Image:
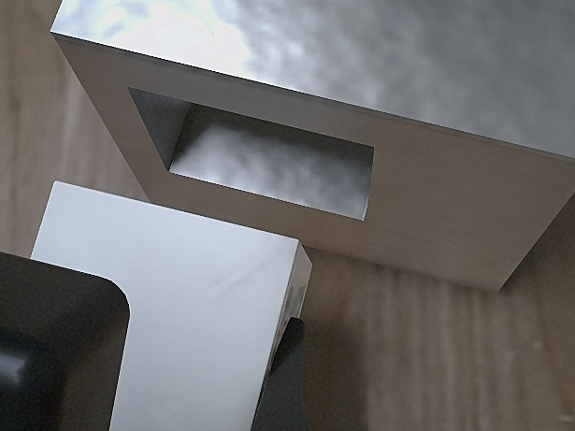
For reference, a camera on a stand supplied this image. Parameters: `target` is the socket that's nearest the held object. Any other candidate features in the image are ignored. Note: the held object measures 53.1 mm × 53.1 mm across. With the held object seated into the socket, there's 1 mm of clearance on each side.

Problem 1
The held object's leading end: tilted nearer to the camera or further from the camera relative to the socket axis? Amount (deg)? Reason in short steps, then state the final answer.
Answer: Leading end at [197, 226]
30 mm back along its center line: [162, 353]
If it were straight, that would be at [157, 351]
The difference has a component of 2.1 px further from the camera
At about 0.47 px/mm, that's 2.1 / 0.47 = 4.5 mm
Its rear end leans asin(4.5 / 30) = 9° that way, so its leading end points nearer to the camera
=> 9 degrees nearer

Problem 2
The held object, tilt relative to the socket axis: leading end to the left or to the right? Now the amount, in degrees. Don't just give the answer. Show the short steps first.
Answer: Leading end at [197, 226]
30 mm back along its center line: [162, 353]
If it were straight, that would be at [157, 351]
The difference has a component of 5.0 px to the right
At about 4.47 px/mm, that's 5.0 / 4.47 = 1.1 mm
Its rear end leans asin(1.1 / 30) = 2° that way, so its leading end points to the left
=> 2 degrees left

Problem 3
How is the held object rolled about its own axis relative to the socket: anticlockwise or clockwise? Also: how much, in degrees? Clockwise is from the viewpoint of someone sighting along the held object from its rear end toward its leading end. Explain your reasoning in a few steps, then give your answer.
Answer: Across its leading end, its midline runs from [89, 199] to [307, 253]
Matched to the socket, that would run from [89, 200] to [307, 253]
So it's rolled about 0°
=> 0 degrees

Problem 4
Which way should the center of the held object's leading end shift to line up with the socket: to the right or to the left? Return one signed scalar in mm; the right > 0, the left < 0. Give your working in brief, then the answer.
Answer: Leading end at [197, 226], socket at [258, 160]
Gap along the axis ≈ 19.3 mm
Pushed straight in, it lands at [221, 151]
Its miss has a component of 37.9 px to the left
Scale that way ≈ 4.19 px/mm
Offset = 37.9 / 4.19 = 9.0 mm
=> 9.0

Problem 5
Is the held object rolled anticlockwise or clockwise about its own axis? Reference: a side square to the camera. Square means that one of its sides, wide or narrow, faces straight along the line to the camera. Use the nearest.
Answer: anticlockwise

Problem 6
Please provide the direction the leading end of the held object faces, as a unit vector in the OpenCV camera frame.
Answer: [0.24, -0.95, 0.19]

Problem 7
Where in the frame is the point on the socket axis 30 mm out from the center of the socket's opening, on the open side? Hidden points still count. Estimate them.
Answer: [222, 279]

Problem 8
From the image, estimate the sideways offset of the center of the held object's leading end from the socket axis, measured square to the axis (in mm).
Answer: 9.2
